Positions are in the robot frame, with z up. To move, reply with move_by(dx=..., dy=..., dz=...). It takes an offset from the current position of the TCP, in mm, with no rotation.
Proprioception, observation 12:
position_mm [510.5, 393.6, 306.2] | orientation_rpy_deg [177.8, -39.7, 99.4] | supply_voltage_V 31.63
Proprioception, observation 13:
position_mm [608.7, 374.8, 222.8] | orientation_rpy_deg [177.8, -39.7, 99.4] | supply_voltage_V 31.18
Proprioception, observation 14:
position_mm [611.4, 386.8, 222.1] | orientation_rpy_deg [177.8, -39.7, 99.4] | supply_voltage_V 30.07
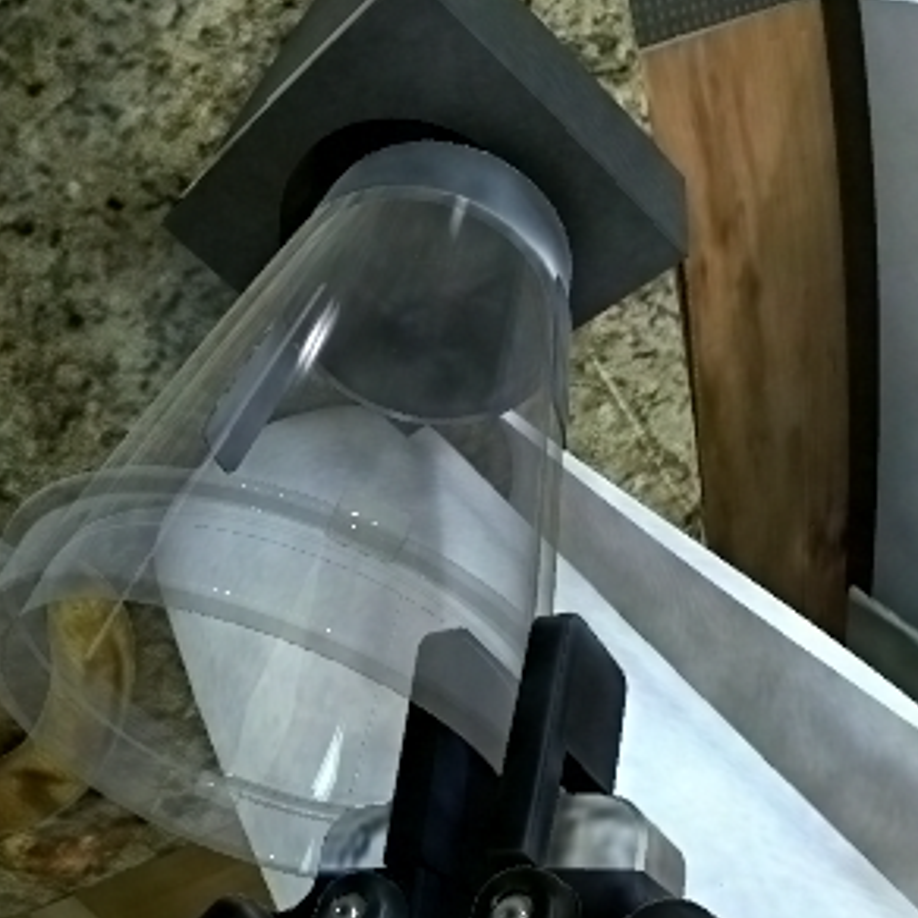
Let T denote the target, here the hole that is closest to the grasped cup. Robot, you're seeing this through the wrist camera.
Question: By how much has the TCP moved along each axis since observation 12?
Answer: [100.9, -6.8, -84.1]
